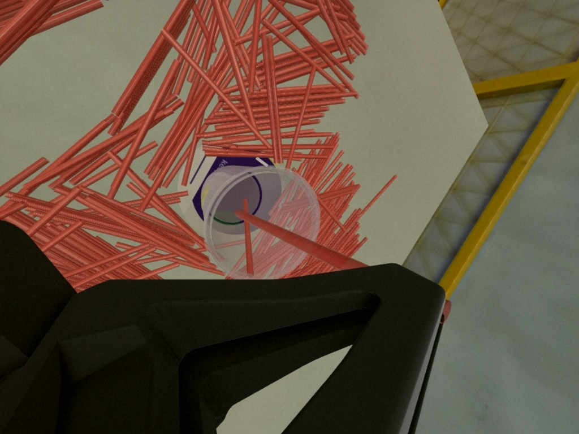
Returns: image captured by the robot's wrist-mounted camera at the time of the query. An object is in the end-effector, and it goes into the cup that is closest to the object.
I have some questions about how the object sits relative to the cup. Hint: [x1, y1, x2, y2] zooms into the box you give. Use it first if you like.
[10, 40, 360, 390]
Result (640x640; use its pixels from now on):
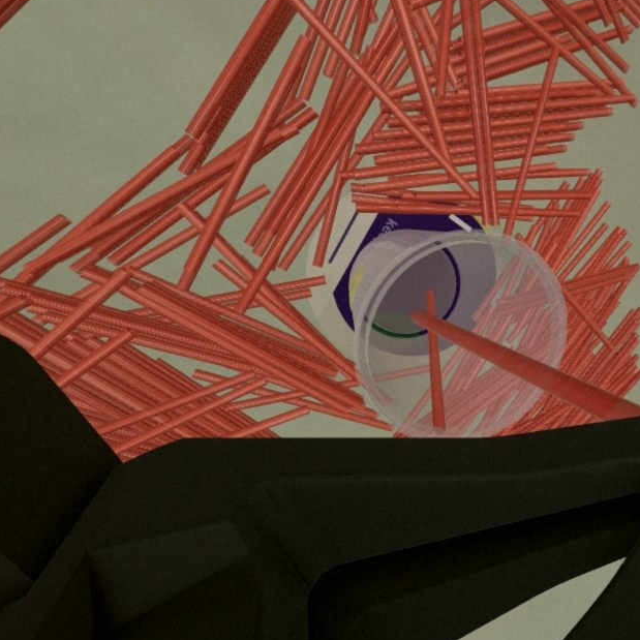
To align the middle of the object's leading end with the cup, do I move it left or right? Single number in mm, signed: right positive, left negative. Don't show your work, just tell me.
22.9
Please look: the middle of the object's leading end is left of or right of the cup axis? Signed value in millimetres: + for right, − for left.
-22.9
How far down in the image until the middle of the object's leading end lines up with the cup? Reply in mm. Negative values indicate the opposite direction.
16.1
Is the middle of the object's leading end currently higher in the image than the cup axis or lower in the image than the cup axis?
higher
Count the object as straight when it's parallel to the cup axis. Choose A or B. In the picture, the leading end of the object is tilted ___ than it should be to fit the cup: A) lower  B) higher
A
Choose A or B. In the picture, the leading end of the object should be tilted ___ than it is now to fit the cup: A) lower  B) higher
B
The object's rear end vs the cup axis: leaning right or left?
right
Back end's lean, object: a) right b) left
a
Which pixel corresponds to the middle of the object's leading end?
[417, 316]
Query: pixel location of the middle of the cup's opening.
[473, 344]
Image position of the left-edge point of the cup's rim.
[368, 362]
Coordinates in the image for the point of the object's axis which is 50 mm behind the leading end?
[487, 349]
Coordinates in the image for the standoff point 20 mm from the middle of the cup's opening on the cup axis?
[493, 361]
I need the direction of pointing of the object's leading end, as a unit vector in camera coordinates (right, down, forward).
[-0.57, -0.20, 0.80]
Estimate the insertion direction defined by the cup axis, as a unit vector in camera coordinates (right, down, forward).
[-0.43, -0.27, 0.86]
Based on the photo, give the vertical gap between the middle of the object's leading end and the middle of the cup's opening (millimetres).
2.6 mm
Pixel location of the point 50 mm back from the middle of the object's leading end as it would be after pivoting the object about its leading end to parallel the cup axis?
[461, 364]
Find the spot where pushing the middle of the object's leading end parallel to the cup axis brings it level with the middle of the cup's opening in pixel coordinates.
[416, 314]
